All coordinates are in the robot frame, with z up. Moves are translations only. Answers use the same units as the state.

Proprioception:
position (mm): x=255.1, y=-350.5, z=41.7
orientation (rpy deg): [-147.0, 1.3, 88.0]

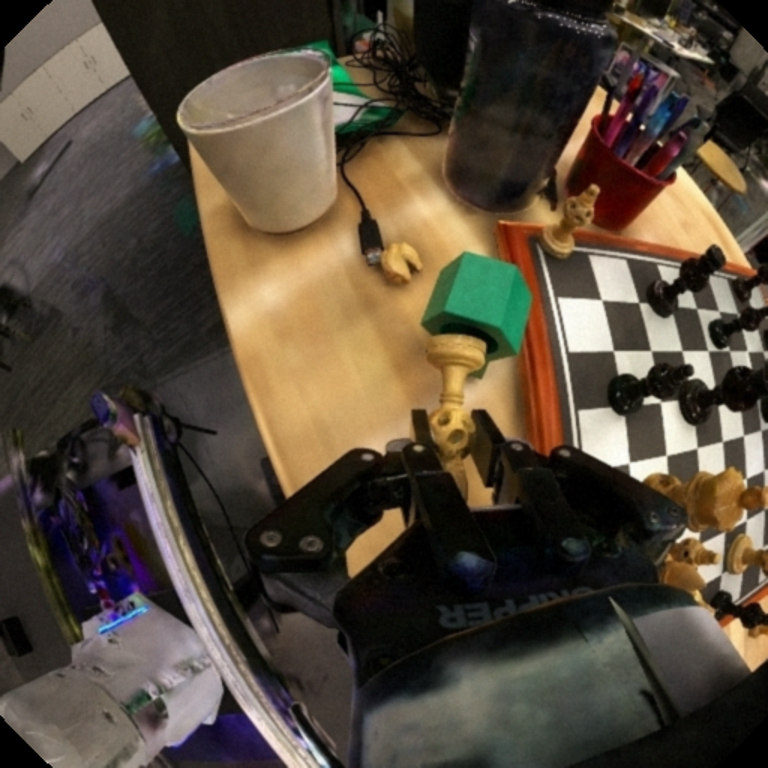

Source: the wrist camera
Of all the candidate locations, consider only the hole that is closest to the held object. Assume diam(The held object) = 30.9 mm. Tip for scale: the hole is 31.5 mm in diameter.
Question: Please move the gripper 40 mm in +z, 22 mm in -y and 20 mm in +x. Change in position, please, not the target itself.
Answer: x=20.0, y=-22.0, z=40.0
